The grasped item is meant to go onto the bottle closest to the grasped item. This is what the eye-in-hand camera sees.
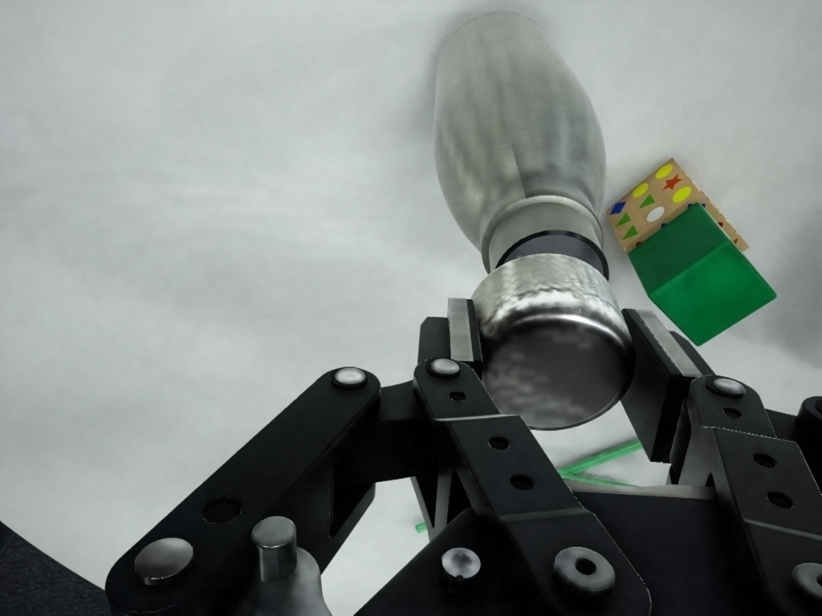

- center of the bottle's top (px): [550, 281]
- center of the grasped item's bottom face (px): [539, 314]
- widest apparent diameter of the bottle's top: 118 px
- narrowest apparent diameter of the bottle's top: 96 px
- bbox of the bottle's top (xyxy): [493, 230, 608, 327]
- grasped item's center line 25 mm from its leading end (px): [552, 375]
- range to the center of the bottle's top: 18.0 cm
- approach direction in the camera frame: [0.04, -0.56, 0.83]
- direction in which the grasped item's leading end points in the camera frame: [0.04, -0.57, 0.82]
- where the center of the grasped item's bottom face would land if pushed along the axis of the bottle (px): [534, 292]
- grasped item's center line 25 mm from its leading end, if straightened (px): [552, 374]
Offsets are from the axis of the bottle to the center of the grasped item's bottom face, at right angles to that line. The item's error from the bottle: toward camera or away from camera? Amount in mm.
Away from camera, 2 mm.
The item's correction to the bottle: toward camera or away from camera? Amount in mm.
Toward camera, 2 mm.
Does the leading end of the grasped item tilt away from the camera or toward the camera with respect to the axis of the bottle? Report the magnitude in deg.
toward, 1°
